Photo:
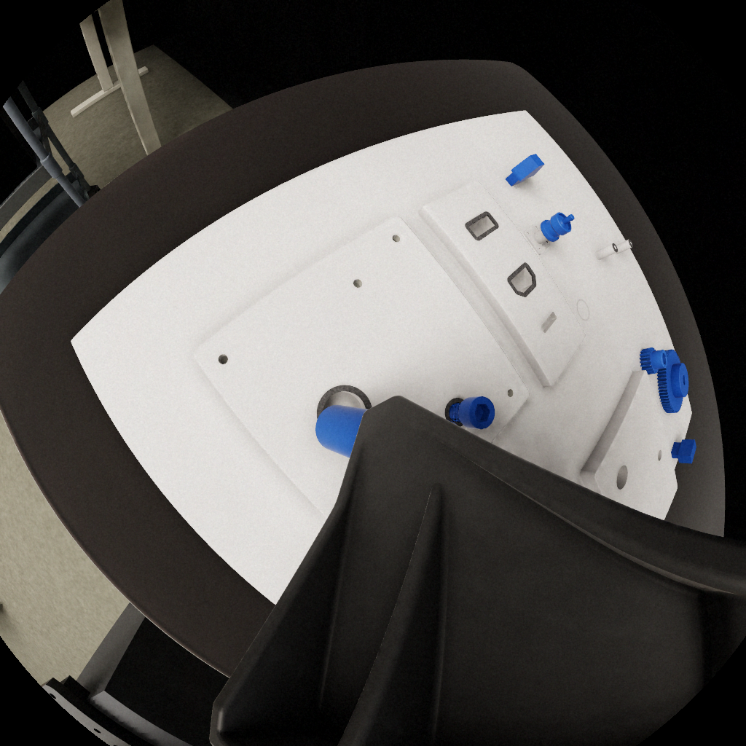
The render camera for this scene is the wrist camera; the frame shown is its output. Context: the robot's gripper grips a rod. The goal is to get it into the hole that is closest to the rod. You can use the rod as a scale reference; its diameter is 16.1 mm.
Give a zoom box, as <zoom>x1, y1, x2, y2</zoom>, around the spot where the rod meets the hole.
<zoom>280, 370, 390, 480</zoom>
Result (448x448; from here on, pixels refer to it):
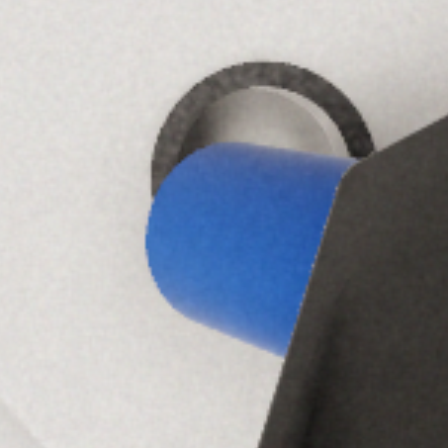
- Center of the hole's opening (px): (266, 177)
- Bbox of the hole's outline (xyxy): [176, 86, 354, 266]
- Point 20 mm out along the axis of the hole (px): (314, 182)
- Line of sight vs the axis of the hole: 11 degrees
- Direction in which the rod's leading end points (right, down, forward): [-0.58, 0.01, 0.81]
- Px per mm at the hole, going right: 10.5
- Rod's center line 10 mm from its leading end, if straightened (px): (248, 242)
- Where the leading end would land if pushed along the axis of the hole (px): (211, 227)
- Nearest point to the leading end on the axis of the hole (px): (287, 179)

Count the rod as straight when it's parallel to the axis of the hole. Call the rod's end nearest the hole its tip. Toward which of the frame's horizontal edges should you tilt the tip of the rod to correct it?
Toward the bottom edge

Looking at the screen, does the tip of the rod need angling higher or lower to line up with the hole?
Lower

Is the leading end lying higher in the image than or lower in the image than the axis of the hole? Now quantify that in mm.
Lower, 4.7 mm

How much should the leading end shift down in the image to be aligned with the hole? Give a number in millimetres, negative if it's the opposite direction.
-4.7

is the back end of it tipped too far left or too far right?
right

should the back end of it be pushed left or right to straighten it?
left
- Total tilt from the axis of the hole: 21 degrees
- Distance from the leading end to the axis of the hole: 7.0 mm
